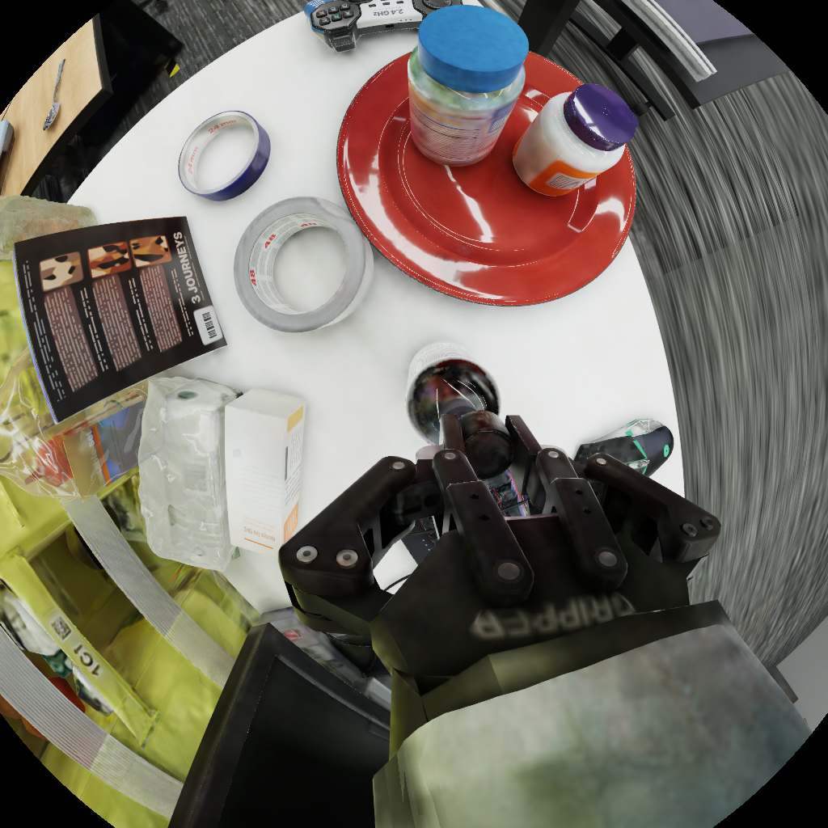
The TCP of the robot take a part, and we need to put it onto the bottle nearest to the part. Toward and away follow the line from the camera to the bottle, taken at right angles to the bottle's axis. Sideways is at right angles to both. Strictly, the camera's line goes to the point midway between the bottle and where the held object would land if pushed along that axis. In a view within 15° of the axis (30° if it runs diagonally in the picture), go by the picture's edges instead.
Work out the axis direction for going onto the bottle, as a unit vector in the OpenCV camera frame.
[0.00, -0.31, 0.95]
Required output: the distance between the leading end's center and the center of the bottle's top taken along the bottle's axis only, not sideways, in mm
8
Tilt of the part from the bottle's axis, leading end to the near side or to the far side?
near side
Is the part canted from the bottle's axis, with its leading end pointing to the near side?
yes
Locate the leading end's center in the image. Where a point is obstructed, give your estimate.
[478, 434]
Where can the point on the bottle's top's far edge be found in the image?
[470, 445]
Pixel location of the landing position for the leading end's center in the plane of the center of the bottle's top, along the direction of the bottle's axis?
[475, 428]
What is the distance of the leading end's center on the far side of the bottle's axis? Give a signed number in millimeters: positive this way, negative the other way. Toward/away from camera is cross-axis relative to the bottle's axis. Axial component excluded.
4
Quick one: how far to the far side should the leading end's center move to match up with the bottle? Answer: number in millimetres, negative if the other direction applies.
-4
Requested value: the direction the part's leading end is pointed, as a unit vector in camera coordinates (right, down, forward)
[-0.01, -0.41, 0.91]
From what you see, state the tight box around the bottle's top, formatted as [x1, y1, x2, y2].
[440, 406, 484, 447]
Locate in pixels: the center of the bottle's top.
[462, 427]
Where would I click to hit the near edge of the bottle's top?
[454, 407]
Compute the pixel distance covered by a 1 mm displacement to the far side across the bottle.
1.8
